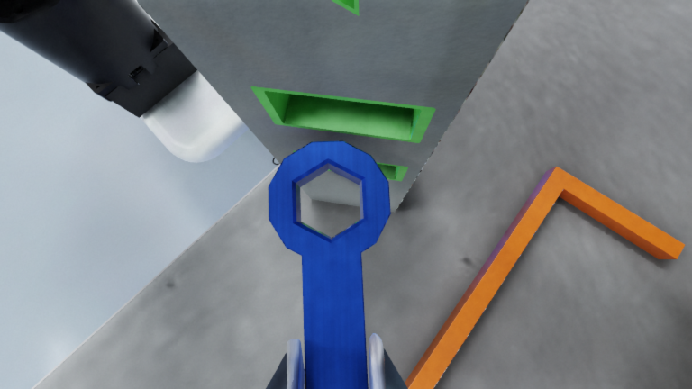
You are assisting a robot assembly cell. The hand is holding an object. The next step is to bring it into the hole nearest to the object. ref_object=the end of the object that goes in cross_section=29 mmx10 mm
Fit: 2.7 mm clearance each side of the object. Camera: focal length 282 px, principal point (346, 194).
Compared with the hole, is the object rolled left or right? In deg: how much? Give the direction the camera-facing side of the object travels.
right, 6°

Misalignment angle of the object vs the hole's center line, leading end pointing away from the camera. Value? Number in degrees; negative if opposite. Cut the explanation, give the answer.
-5

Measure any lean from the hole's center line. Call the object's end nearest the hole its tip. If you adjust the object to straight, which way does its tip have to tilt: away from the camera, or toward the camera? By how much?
Away from the camera, 5 degrees

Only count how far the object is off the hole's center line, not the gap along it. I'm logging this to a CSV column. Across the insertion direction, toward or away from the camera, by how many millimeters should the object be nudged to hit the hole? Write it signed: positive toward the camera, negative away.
7.6

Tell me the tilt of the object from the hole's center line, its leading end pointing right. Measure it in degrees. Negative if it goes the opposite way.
-13
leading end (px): (327, 146)
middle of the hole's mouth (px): (343, 117)
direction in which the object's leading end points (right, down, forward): [-0.05, -0.99, 0.10]
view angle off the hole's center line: 63°
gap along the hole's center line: 5.1 mm
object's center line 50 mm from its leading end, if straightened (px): (287, 353)
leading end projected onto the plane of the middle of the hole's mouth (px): (331, 128)
